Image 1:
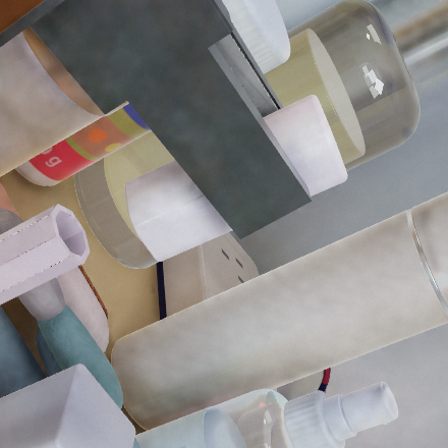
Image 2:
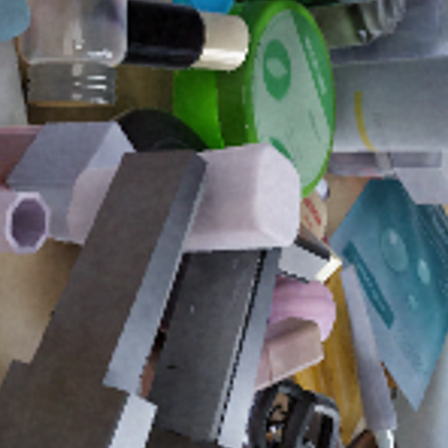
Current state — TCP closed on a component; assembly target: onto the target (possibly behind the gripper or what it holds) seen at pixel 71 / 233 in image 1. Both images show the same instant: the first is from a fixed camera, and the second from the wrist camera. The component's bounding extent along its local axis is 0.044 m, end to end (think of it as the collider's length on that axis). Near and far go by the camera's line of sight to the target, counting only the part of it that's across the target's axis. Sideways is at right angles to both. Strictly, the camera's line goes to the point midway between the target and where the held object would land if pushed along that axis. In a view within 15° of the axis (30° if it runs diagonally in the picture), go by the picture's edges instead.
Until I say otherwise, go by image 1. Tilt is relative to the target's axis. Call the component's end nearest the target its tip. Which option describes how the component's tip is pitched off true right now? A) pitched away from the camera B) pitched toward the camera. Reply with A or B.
B
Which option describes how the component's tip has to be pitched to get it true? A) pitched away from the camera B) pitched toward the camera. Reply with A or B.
A
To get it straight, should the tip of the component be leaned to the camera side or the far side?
Lean it 7° to the far side.
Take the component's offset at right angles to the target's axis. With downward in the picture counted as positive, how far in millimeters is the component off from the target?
+5.2 mm
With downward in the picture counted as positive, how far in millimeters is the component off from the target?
+5.2 mm
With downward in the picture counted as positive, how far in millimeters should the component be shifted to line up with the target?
-5.2 mm
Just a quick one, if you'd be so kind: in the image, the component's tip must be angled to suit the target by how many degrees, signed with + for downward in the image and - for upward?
+3°
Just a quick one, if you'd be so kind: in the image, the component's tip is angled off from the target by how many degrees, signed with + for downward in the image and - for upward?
-3°
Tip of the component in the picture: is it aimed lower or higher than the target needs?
higher
